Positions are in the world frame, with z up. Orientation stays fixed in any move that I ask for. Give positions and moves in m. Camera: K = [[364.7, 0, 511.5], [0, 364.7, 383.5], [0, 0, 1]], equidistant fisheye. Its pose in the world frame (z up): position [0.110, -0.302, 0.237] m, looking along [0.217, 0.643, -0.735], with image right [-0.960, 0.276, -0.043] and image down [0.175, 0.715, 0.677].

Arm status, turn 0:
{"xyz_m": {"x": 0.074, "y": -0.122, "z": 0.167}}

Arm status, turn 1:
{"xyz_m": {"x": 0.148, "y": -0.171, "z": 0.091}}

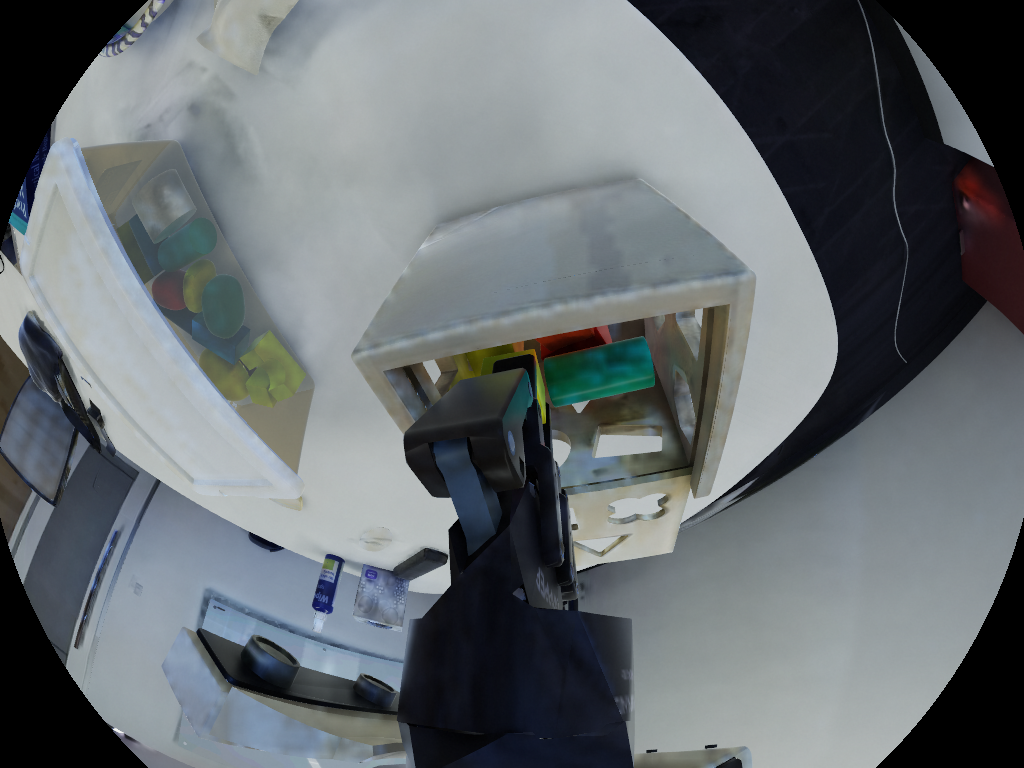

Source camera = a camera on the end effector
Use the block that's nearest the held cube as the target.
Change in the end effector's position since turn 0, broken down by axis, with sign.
{"x": 0.074, "y": -0.049, "z": -0.076}

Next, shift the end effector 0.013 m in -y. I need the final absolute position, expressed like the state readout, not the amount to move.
{"x": 0.148, "y": -0.184, "z": 0.091}

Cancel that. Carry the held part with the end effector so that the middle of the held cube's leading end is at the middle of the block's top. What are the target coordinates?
{"x": 0.161, "y": -0.173, "z": 0.081}
